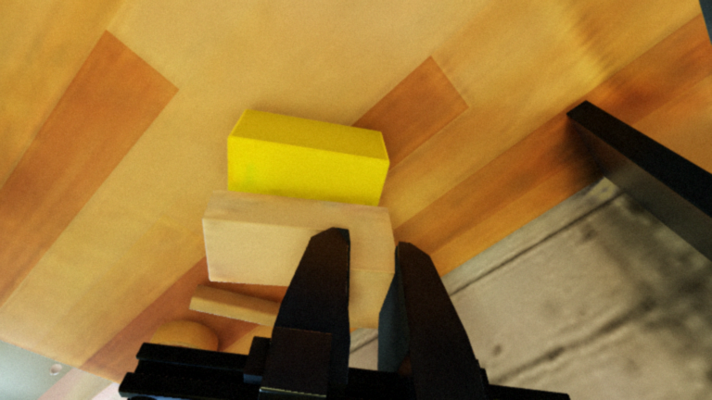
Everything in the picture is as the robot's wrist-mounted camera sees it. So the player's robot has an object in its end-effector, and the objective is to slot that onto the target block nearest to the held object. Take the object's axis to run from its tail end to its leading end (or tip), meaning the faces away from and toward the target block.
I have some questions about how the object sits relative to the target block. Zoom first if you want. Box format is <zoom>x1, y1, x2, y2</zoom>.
<zoom>160, 60, 490, 390</zoom>
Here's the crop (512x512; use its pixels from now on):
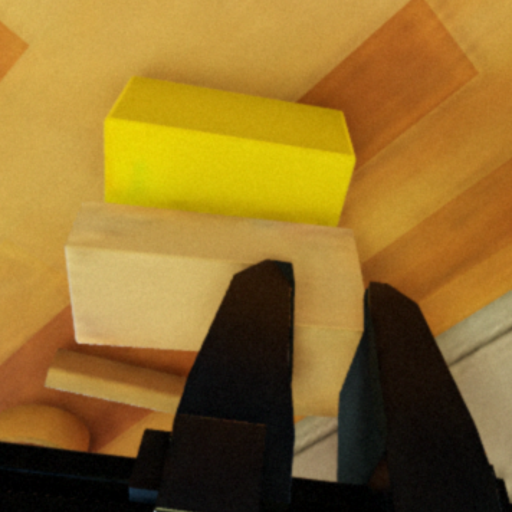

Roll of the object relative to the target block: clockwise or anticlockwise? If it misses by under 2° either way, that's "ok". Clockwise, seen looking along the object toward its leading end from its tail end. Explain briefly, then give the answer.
Across its leading end, its midline runs from (87, 250) to (339, 273)
Matched to the target block, that would run from (87, 248) to (338, 275)
So it's rolled about 1° anticlockwise
Answer: ok

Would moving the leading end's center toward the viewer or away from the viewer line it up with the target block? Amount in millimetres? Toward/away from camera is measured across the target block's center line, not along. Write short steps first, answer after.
Leading end at (218, 262), target block at (227, 190)
Gap along the axis ≈ 18.4 mm
Pushed straight on, it lands at (223, 217)
Its miss has a component of 27.4 px away from the viewer
Scale that way ≈ 3.31 px/mm
Offset = 27.4 / 3.31 = 8.3 mm
Answer: toward, 8.3 mm
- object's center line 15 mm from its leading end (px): (213, 312)
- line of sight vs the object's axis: 44°
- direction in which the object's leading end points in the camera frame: [-0.05, -0.63, 0.78]
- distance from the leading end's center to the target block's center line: 8.3 mm
